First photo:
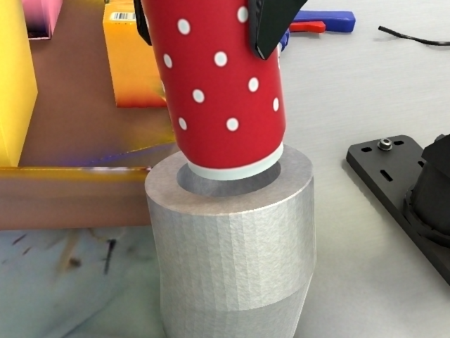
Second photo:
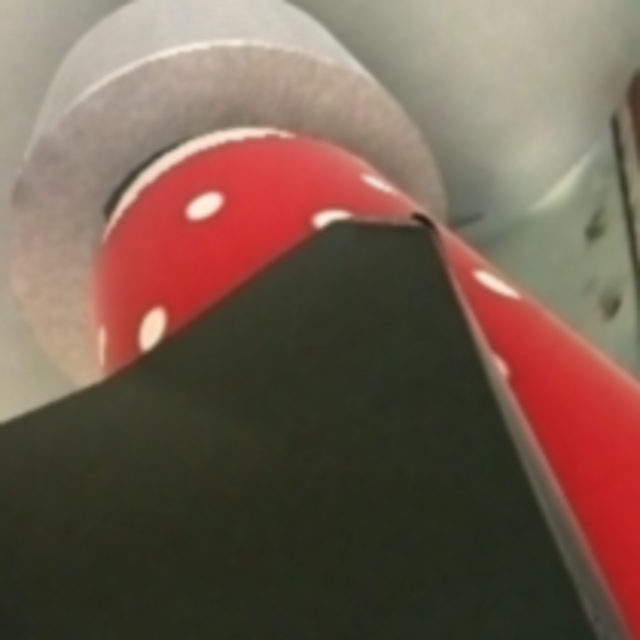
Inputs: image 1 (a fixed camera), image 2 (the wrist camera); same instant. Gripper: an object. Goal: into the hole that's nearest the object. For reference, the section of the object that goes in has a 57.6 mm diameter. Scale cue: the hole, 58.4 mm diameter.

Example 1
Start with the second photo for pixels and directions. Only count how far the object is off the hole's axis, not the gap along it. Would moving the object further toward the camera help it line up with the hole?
No
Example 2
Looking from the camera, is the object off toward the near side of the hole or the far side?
Near side
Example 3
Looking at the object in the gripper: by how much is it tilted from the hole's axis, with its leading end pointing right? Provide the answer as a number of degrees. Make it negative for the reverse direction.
-8
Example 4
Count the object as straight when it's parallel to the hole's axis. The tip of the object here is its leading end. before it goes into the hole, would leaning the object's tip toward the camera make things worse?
no
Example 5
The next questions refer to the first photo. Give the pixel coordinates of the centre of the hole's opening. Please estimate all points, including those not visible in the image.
[228, 171]
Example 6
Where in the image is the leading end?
[235, 152]
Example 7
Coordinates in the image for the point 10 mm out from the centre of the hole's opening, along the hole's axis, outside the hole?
[226, 154]
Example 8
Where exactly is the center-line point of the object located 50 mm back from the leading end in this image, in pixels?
[218, 64]
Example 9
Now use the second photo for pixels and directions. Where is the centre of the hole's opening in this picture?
[233, 263]
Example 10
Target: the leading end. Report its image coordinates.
[240, 262]
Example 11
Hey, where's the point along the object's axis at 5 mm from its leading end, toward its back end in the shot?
[247, 274]
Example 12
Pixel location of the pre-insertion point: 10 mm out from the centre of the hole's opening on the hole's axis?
[240, 289]
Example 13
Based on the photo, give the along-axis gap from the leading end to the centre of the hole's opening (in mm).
14.0 mm
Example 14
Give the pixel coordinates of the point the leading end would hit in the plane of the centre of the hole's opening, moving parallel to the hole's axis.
[231, 226]
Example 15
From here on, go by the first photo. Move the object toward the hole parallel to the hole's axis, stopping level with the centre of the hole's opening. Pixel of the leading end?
[237, 176]
